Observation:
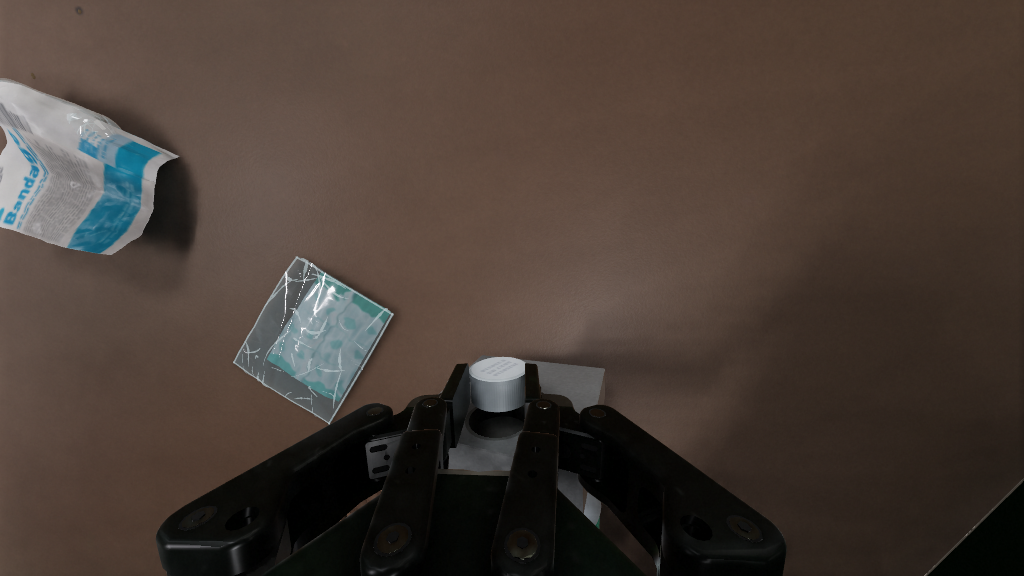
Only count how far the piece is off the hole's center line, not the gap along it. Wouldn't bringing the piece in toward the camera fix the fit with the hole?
Yes
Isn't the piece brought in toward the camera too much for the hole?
No
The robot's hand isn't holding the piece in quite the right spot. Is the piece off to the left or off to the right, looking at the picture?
It's off to the right.
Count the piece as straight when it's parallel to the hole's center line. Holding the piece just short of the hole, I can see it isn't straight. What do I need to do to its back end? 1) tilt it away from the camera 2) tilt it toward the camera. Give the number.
2
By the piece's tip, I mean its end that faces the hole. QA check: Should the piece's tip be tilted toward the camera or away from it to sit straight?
The tip should be tilted 2° away from the camera.
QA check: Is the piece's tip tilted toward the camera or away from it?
The tip is tilted 2° toward the camera.
